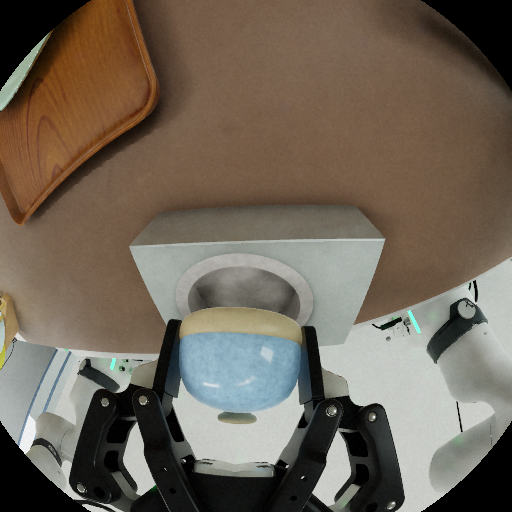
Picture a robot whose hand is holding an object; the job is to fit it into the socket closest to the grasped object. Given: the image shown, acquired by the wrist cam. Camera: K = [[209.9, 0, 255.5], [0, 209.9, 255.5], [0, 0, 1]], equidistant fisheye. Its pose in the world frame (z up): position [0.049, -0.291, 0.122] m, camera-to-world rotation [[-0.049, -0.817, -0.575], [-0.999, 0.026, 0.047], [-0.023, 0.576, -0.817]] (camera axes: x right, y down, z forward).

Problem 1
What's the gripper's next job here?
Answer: Tilt the object's rear end 17 degrees toward the camera, pivoting on its leading end. Then push it straight in.
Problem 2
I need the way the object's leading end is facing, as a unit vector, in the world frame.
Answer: [0.30, -0.01, -0.95]
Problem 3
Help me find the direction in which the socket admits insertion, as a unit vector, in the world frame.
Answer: [0.00, 0.00, -1.00]
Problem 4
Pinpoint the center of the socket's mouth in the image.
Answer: [243, 310]
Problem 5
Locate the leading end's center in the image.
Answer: [241, 328]
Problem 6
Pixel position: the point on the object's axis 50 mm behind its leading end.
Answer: [237, 420]
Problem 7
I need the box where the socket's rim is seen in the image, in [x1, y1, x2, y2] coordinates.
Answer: [187, 266, 300, 340]
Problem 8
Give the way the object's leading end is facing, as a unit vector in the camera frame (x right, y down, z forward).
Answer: [0.02, -0.79, 0.61]
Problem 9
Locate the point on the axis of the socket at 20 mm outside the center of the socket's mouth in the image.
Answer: [241, 339]
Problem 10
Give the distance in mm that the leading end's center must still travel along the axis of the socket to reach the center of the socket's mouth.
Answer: 12.5 mm
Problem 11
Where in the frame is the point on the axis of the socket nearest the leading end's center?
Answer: [241, 328]
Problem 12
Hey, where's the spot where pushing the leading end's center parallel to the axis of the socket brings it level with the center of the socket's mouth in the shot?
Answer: [242, 311]
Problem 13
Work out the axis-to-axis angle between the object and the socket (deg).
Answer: 17 degrees
